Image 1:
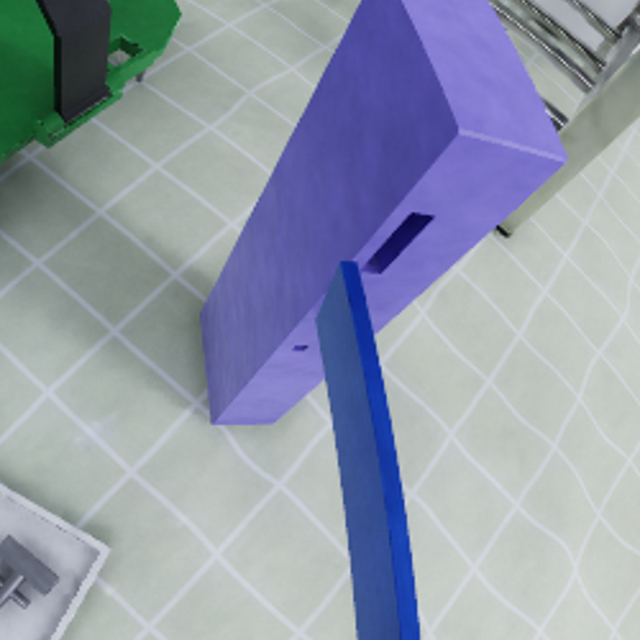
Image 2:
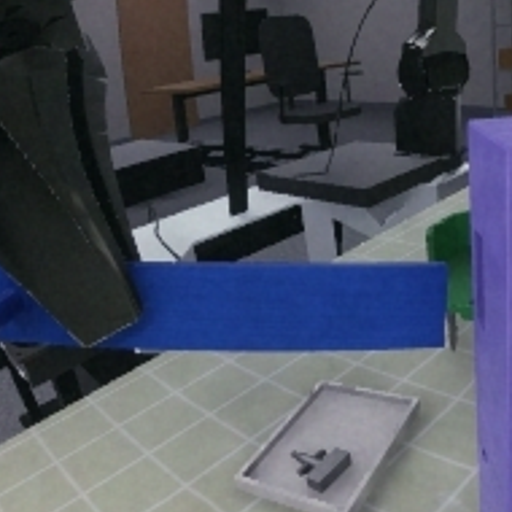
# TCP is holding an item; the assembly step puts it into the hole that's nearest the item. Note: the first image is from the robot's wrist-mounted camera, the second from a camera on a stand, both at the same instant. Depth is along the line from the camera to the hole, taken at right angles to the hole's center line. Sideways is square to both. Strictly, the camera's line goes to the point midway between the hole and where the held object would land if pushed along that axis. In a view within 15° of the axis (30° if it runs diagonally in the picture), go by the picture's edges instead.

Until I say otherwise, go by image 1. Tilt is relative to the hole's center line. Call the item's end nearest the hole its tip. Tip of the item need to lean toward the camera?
Yes

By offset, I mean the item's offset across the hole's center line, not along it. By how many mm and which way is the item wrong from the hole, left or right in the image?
15.7 mm left

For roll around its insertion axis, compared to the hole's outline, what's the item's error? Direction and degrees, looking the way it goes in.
Counterclockwise 8°

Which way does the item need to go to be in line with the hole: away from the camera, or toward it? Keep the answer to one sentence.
It needs to go toward the camera.

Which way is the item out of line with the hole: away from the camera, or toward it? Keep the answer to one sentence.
It is out of line away from the camera.
